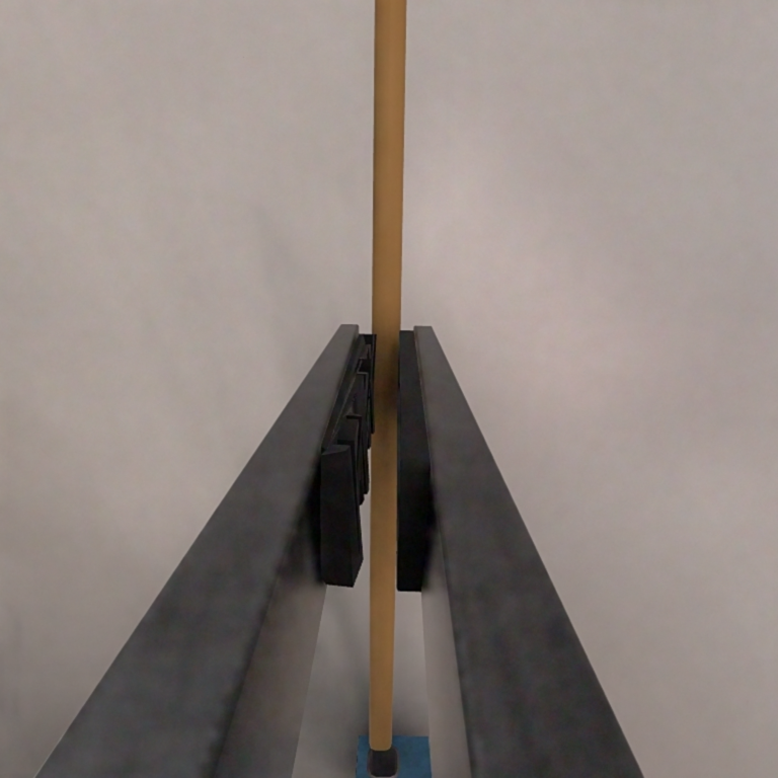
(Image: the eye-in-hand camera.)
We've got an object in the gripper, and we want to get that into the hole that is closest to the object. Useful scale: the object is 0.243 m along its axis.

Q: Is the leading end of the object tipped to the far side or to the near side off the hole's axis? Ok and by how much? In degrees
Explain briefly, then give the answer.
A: If it were straight, the object would be seen about 40° from end-on
It's seen about 31° from end-on
Its rear end leans 40 - 31 = 9° to the near side, so its leading end points to the far side
So: far side, 9 degrees
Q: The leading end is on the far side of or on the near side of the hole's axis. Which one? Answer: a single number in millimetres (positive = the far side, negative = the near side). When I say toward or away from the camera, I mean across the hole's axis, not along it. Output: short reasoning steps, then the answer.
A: Leading end at [380, 739], hole at [383, 761]
Gap along the axis ≈ 7.5 mm
Pushed straight in, it lands at [380, 759]
Its miss has a component of 1.5 px to the far side
Scale that way ≈ 3.39 px/mm
Offset = 1.5 / 3.39 = 0.4 mm
So: 0.4
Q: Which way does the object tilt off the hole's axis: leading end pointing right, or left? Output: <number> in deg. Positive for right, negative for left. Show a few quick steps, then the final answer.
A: Leading end at [380, 739]
50 mm back along its center line: [382, 614]
If it were straight, that would be at [381, 593]
The difference has a component of 1.0 px right
At about 3.48 px/mm, that's 1.0 / 3.48 = 0.3 mm
Its rear end leans asin(0.3 / 50) = 0° that way
So: 0
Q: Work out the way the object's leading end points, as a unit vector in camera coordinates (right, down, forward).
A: [-0.02, 0.96, 0.29]
